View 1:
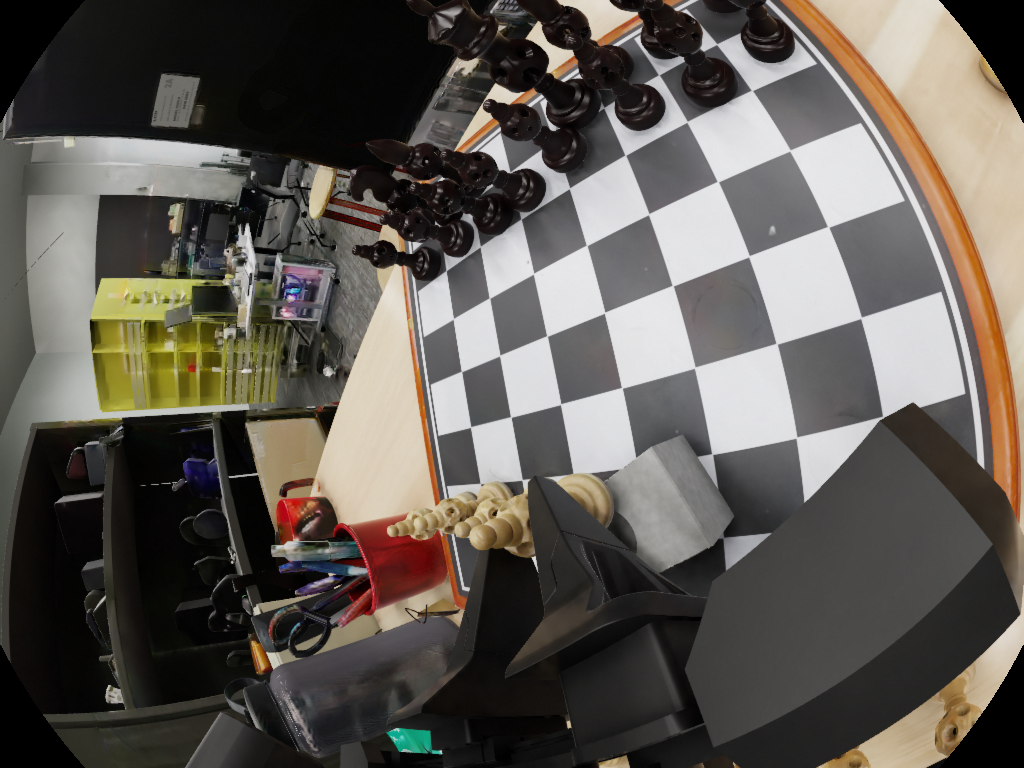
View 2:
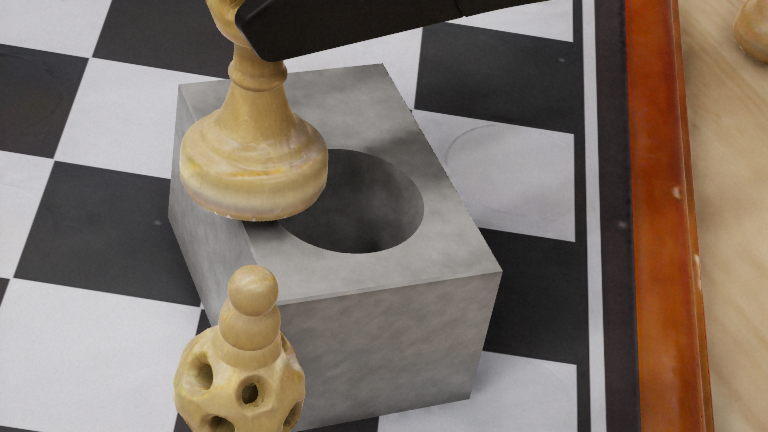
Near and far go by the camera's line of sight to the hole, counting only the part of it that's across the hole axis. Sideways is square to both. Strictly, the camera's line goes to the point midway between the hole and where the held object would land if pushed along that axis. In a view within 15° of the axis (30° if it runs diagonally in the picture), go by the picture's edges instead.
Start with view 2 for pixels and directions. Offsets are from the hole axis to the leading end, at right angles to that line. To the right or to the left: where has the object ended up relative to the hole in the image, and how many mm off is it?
To the left, 18.1 mm
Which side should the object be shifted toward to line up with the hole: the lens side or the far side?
the far side
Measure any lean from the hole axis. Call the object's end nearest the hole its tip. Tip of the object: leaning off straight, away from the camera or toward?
Toward
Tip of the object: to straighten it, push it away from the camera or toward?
Away
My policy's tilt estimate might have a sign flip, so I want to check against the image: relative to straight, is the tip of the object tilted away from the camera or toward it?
The tip is tilted toward the camera.
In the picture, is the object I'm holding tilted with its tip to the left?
No
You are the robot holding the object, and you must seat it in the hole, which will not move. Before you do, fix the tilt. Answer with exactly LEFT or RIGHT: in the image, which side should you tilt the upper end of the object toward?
RIGHT
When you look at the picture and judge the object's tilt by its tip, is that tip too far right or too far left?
The tip is too far right.
